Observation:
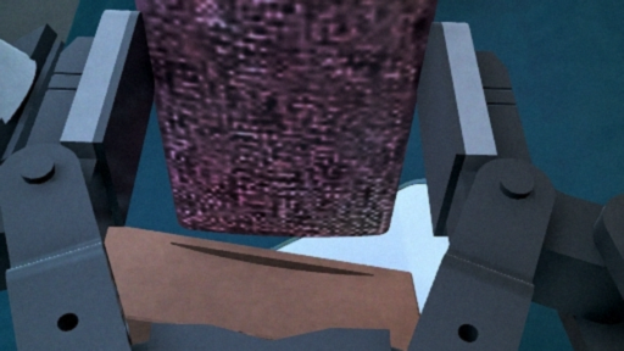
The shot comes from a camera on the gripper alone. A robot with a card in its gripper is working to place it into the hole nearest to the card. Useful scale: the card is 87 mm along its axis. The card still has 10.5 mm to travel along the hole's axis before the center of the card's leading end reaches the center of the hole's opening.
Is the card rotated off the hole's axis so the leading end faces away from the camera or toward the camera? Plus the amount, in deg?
away, 20°
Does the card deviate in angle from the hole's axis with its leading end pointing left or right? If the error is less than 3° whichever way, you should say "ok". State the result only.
right
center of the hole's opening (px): [274, 262]
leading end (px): [283, 233]
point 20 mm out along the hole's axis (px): [288, 205]
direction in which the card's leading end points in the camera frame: [-0.04, 0.62, 0.78]
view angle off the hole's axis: 50°
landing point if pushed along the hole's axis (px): [276, 262]
